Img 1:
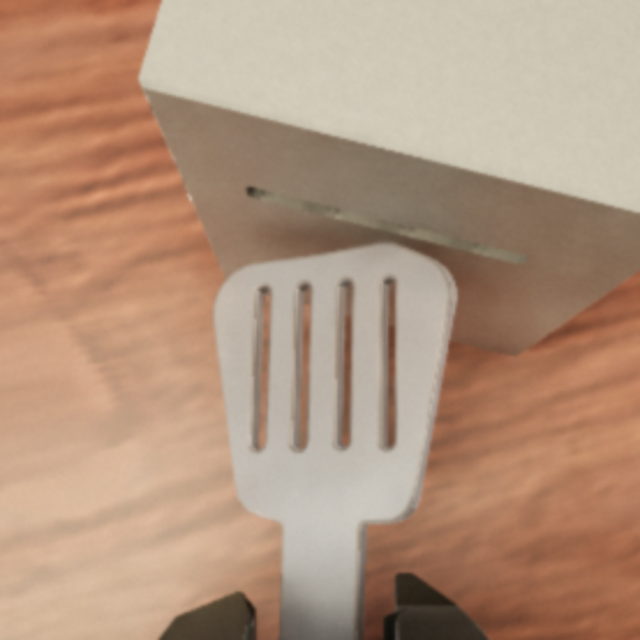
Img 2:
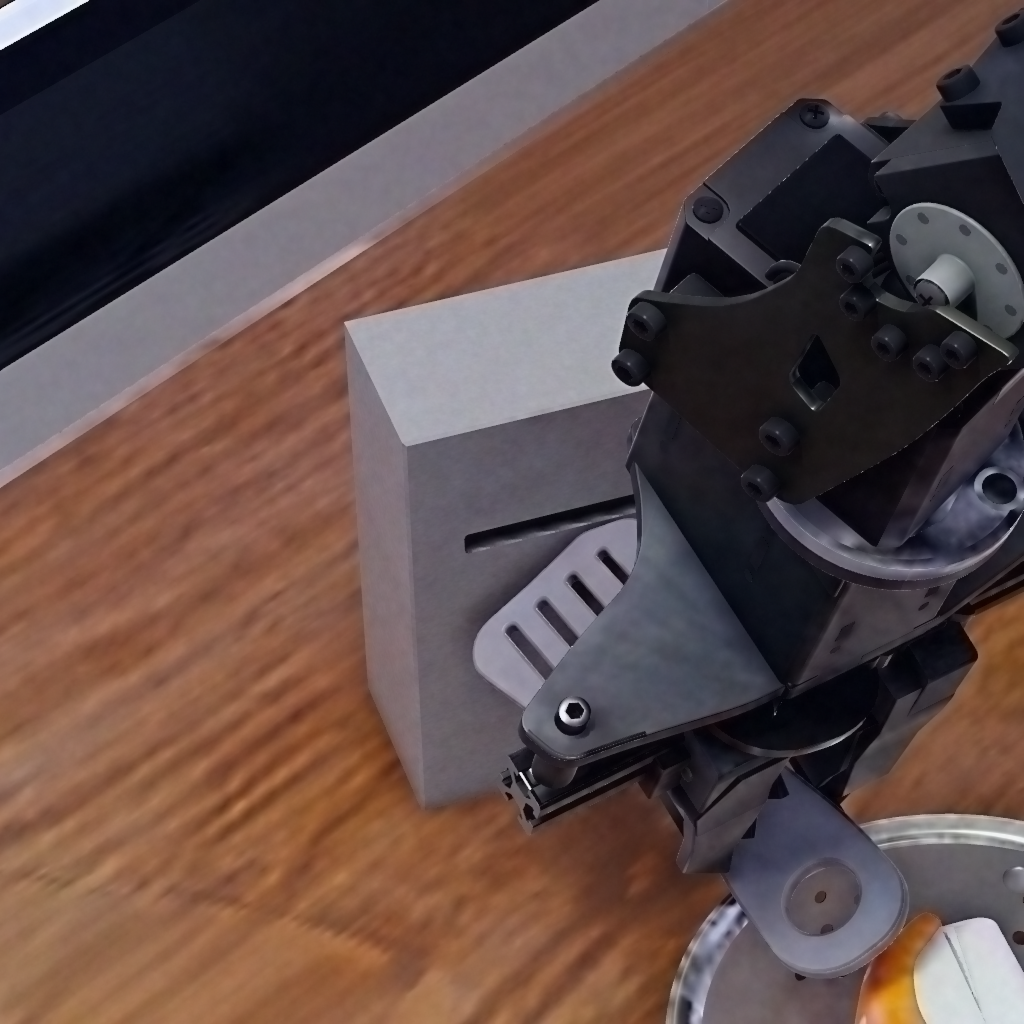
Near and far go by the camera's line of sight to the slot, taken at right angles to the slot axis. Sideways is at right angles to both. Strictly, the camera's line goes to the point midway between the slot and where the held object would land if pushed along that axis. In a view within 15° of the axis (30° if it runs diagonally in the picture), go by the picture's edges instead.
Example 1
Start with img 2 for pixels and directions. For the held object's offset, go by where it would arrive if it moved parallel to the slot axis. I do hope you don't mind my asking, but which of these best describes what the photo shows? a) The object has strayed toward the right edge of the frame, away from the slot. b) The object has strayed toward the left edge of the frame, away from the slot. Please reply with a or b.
b
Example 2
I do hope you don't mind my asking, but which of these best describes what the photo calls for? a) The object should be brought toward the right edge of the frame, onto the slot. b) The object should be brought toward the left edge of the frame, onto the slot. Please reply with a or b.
a
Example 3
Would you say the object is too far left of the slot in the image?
Yes
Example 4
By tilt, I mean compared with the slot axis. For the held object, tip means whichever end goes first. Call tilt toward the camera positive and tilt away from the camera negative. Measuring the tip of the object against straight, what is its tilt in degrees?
+5°
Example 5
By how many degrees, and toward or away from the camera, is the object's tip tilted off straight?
5 degrees, toward the camera.
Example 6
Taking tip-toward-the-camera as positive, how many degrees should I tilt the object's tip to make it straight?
-5 degrees
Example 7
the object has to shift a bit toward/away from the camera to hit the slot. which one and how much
toward, 5.5 mm
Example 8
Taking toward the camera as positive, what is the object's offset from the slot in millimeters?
-5.5 mm
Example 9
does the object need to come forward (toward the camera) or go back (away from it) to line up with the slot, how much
forward, 5.5 mm
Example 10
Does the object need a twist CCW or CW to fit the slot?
It needs a 26° twist CW.
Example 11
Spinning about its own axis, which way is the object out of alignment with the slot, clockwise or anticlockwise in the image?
It's out anticlockwise.
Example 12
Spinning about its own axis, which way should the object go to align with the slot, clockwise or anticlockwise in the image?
It should go clockwise.
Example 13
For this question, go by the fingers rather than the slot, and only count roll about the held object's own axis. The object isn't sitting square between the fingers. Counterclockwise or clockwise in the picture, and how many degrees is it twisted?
Counterclockwise, 25°
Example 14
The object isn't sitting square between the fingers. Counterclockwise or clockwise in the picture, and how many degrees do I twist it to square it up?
Clockwise, 25°
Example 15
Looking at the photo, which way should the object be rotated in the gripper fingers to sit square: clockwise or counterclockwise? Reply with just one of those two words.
clockwise
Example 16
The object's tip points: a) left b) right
a
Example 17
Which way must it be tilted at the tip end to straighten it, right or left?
right
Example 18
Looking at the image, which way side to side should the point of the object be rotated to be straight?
Right
